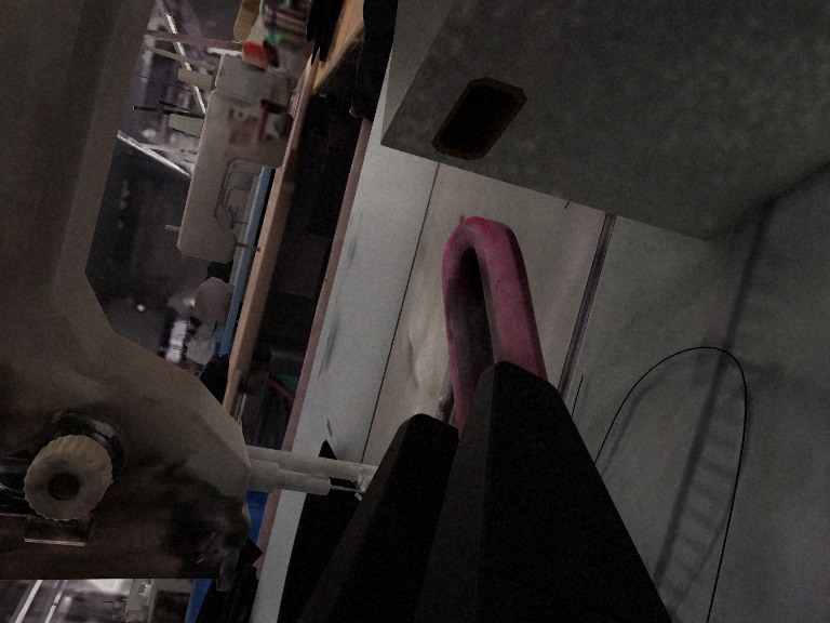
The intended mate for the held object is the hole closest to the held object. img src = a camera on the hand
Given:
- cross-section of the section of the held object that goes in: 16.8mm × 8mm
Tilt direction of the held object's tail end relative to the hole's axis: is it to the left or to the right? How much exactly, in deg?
right, 11°

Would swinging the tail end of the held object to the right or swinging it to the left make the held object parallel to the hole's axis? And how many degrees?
left, 11°

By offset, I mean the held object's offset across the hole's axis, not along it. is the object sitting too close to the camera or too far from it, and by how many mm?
too far from the camera, 8 mm

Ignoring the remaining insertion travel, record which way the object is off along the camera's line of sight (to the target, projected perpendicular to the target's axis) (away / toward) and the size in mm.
Away, 8 mm

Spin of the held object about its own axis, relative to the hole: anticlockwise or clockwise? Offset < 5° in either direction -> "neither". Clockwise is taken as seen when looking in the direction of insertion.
clockwise

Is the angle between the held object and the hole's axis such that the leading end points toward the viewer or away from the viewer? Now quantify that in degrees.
0°

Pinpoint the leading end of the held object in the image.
(473, 224)

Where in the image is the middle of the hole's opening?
(477, 122)

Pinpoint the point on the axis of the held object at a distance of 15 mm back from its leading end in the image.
(486, 301)

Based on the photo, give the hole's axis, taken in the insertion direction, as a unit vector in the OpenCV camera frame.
[0.08, -0.90, 0.42]

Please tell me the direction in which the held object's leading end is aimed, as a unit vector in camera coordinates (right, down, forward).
[-0.11, -0.90, 0.43]

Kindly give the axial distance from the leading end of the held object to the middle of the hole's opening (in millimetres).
16 mm

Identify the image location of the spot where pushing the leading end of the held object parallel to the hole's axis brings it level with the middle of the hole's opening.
(477, 150)

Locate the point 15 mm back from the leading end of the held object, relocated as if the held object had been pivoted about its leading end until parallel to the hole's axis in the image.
(468, 301)

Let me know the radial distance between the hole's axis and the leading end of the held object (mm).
8 mm
